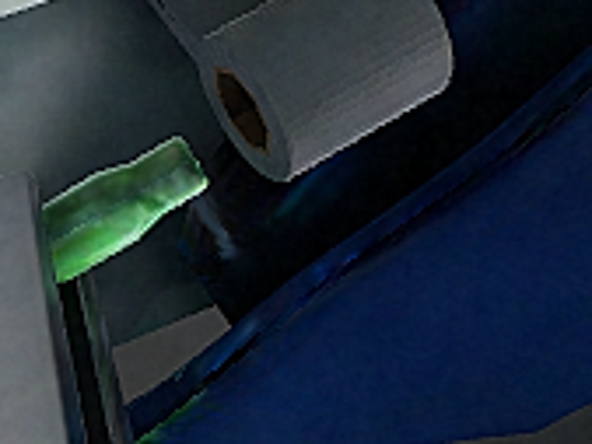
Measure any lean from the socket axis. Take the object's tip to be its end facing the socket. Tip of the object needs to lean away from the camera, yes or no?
Yes
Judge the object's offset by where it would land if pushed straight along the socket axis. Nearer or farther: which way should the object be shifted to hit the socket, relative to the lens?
Nearer
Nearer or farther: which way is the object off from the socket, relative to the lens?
Farther
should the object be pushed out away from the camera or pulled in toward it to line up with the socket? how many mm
pulled in toward the camera, 8.8 mm
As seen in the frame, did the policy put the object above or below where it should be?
Below
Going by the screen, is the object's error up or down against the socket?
The error is down on the screen.
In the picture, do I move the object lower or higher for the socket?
Move it higher in the picture.
